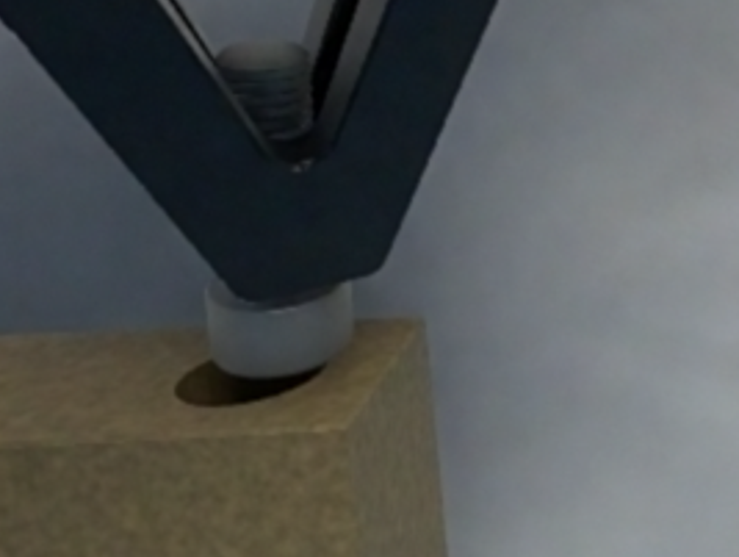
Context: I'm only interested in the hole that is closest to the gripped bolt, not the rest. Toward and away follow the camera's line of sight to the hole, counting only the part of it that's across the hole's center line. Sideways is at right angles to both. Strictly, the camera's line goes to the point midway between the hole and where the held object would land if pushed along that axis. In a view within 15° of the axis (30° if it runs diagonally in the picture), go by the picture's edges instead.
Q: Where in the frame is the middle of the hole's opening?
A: [253, 373]
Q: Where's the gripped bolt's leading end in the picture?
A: [284, 345]
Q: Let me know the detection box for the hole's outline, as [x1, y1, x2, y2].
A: [173, 342, 329, 407]
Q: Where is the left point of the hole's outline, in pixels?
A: [173, 390]
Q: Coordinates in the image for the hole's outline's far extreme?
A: [251, 346]
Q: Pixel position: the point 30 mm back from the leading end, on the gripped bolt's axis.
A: [264, 78]
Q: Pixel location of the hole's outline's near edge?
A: [256, 402]
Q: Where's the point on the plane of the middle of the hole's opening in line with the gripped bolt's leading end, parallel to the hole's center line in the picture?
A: [286, 365]
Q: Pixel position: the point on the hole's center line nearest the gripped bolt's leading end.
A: [251, 352]
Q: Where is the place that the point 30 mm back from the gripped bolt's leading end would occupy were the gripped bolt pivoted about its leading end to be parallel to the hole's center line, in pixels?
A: [250, 68]
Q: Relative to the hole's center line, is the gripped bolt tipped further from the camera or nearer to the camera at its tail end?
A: nearer
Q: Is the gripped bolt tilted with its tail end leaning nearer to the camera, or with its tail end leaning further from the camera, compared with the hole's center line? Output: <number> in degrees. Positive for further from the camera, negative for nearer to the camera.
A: -8
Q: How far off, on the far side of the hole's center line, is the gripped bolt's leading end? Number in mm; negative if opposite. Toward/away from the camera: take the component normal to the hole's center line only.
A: 0
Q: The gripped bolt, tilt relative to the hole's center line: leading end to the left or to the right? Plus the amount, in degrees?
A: left, 2°
